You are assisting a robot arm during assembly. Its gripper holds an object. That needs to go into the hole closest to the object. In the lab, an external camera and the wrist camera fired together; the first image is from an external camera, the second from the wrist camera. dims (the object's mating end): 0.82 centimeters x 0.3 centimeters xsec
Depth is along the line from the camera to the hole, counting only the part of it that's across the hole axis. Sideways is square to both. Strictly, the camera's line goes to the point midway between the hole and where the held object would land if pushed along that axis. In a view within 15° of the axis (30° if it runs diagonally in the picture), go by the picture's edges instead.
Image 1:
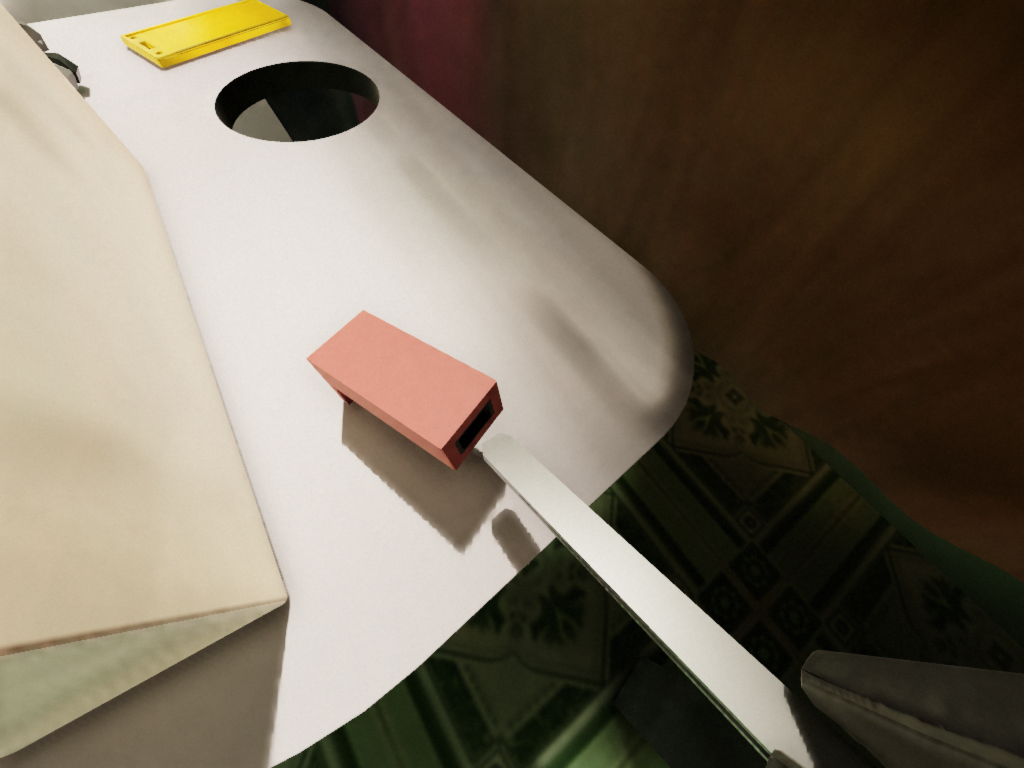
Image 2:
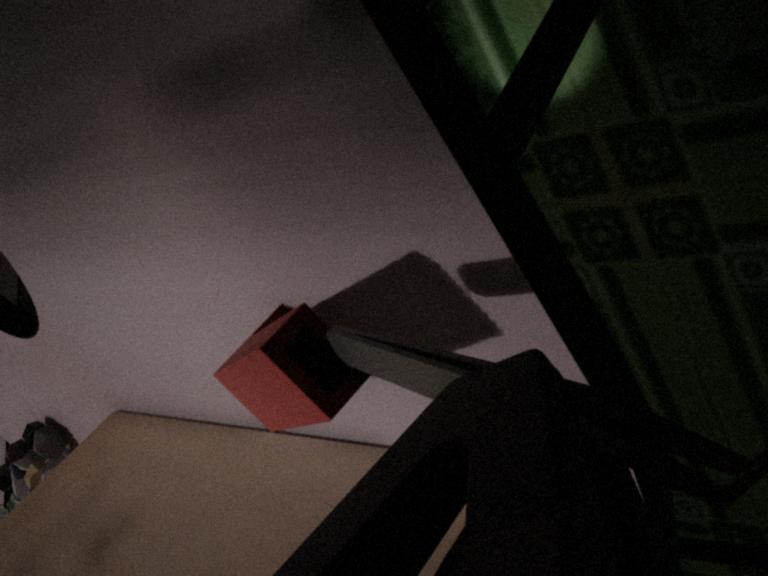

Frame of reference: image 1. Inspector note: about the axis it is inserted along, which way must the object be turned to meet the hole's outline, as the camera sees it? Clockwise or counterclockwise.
counterclockwise

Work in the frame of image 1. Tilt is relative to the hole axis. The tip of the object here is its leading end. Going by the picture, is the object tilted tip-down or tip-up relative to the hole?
tip-up

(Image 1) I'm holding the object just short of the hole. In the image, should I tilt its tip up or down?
Down

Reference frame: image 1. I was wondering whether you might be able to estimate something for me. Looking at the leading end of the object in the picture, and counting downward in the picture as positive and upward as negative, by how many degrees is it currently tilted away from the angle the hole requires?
-11°

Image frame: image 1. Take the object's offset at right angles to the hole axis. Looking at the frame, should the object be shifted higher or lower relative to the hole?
Higher

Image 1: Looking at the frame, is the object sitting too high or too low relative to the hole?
Too low

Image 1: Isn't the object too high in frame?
No

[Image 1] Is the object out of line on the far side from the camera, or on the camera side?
On the far side from the camera, 4 mm.

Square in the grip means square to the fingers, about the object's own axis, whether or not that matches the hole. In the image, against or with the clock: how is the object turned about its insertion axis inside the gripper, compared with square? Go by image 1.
with the clock

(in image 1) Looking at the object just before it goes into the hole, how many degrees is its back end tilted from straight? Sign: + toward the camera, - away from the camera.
+12°

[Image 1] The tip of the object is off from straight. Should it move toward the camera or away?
toward

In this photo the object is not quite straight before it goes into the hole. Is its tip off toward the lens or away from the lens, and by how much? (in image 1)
Away from the lens, 12°
